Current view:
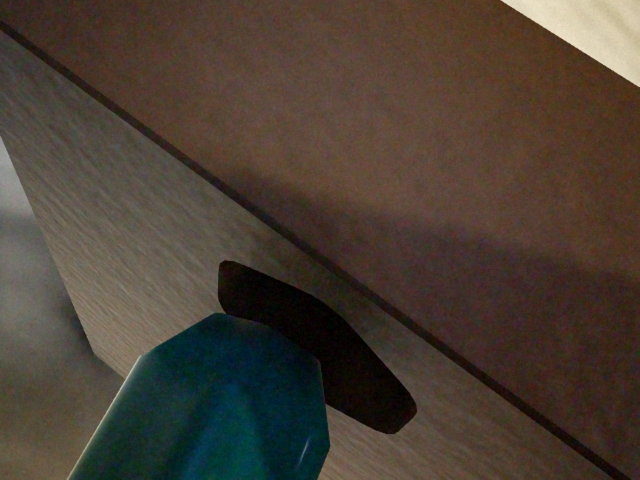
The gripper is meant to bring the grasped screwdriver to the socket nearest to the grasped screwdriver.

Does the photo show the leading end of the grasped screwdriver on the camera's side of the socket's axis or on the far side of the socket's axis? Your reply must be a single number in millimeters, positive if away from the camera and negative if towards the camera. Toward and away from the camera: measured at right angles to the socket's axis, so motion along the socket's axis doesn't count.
-0.1

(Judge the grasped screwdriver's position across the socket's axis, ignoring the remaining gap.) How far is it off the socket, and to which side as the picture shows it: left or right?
4.0 mm to the left

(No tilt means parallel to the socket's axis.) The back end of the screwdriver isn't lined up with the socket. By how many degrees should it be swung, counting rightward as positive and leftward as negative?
-13.2°

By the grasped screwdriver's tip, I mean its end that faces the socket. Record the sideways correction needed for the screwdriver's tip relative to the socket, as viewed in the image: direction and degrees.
Right, 13.2°

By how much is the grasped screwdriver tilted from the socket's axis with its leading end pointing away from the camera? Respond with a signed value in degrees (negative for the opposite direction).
-0.5
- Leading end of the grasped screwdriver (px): (269, 337)
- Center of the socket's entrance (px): (309, 351)
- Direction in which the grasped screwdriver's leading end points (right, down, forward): [0.40, -0.81, 0.42]
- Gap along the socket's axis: 1.6 mm
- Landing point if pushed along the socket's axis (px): (278, 325)
